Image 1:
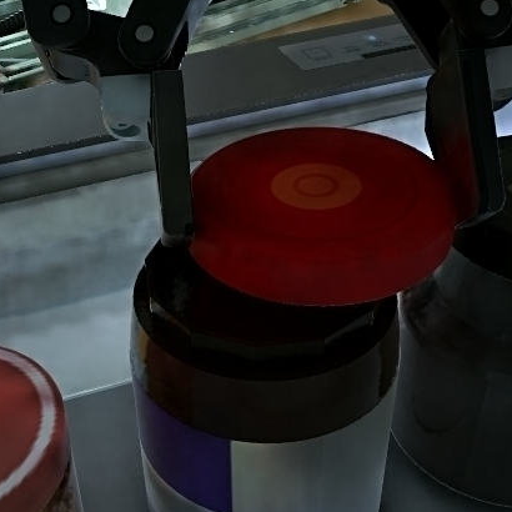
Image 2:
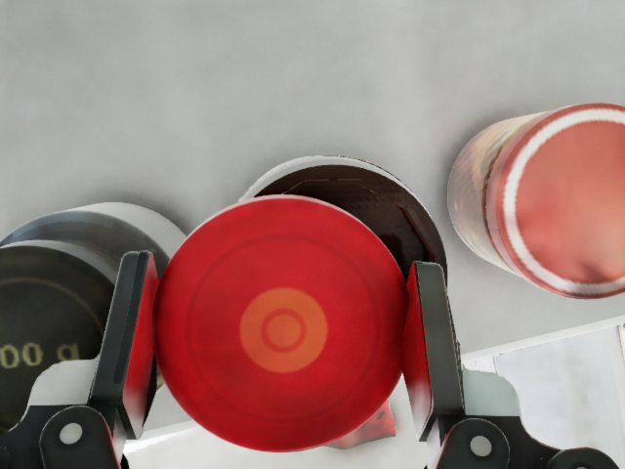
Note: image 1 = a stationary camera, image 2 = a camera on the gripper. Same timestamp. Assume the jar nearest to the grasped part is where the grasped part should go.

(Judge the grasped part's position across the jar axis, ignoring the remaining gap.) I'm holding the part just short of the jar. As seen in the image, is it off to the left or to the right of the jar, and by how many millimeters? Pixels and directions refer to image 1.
To the right, 12 mm

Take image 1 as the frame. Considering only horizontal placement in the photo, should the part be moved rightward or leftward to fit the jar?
It should be moved leftward.

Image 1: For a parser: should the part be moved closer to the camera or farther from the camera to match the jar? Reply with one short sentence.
It should be moved closer to the camera.

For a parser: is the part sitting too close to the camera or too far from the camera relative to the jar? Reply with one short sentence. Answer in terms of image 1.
It is too far from the camera.
